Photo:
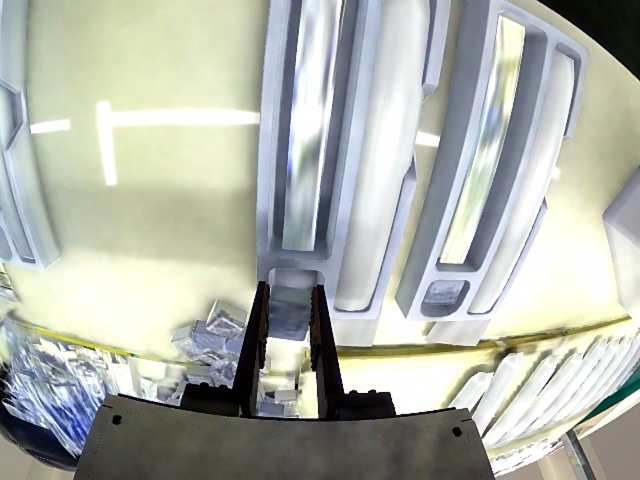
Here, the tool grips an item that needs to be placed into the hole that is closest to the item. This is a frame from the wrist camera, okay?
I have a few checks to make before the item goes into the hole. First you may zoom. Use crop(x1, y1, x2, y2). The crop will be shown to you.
crop(230, 230, 340, 340)
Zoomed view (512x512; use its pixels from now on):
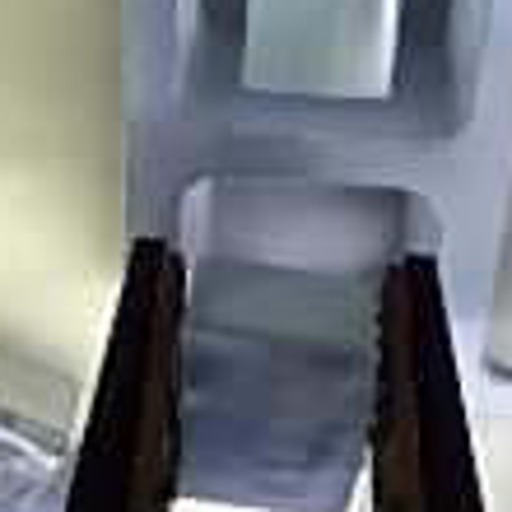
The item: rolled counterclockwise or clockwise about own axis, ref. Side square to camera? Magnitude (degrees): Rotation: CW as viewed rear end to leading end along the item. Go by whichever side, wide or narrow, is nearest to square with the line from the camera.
clockwise, 8°
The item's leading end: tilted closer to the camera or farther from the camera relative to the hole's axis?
farther
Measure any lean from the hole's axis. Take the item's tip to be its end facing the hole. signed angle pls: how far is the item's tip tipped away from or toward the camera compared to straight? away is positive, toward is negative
+4°
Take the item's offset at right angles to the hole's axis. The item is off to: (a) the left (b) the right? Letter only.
a
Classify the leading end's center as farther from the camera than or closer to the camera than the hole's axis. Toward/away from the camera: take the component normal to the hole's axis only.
farther
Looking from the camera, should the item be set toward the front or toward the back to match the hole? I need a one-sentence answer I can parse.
It should be set toward the front.
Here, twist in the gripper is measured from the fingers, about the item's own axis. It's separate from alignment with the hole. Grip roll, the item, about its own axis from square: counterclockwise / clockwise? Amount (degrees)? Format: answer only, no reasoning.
clockwise, 7°
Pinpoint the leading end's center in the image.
(272, 349)
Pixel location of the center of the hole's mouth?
(305, 279)
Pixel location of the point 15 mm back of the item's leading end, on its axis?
(269, 421)
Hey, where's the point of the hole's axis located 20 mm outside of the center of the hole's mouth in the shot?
(302, 375)
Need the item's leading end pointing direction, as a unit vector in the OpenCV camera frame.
[-0.05, -0.47, 0.88]
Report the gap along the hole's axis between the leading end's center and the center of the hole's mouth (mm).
13.1 mm
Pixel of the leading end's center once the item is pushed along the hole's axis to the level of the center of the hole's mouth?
(275, 288)
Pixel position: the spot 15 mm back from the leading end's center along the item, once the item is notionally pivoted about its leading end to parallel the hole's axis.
(268, 426)
